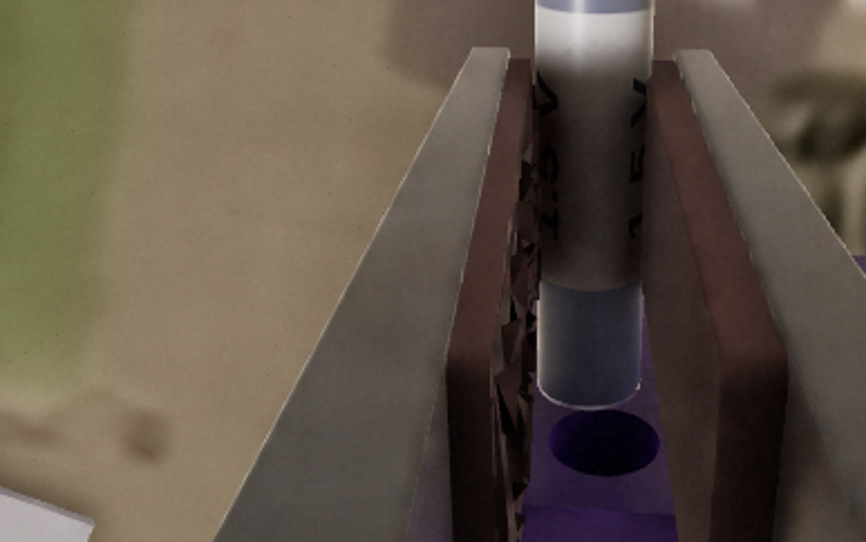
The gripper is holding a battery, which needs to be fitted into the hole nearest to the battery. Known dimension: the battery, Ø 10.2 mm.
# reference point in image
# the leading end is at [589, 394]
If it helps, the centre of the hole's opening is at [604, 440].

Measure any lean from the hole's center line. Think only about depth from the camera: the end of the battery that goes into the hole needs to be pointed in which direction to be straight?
Away from the camera

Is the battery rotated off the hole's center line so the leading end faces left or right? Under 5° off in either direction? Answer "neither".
neither

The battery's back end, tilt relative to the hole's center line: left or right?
Left

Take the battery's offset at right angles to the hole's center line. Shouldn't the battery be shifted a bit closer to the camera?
Yes

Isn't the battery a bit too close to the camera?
No

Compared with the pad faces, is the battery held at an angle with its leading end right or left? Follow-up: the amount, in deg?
Left, 0.1°

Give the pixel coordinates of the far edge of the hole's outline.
[605, 408]

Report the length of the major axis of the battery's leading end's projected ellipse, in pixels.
102 px

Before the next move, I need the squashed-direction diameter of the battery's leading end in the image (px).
55 px

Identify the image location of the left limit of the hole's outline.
[548, 437]

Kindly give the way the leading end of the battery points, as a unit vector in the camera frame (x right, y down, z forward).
[-0.02, 0.92, 0.40]

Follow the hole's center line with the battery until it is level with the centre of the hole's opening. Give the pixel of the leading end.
[588, 414]

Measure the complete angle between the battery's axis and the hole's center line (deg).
2.4°

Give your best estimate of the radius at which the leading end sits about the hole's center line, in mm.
4.6 mm
